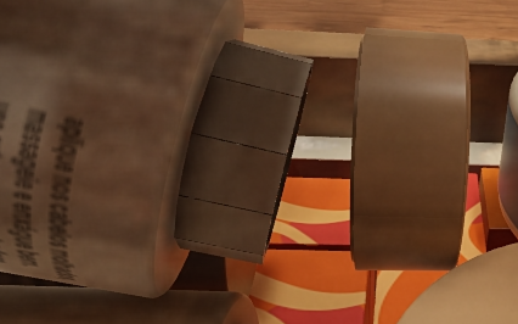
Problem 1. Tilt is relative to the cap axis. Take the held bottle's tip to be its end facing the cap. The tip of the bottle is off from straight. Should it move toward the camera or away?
toward
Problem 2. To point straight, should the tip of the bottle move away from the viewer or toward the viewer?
toward
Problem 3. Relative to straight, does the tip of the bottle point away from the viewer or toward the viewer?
away
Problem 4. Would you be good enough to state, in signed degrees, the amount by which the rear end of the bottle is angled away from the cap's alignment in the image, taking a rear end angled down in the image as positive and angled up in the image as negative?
-11°
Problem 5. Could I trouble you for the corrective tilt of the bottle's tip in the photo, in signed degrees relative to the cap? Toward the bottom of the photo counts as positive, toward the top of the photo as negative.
-11°
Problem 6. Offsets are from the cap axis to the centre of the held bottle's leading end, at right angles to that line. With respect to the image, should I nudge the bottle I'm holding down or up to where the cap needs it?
up
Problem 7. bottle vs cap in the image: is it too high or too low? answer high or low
low
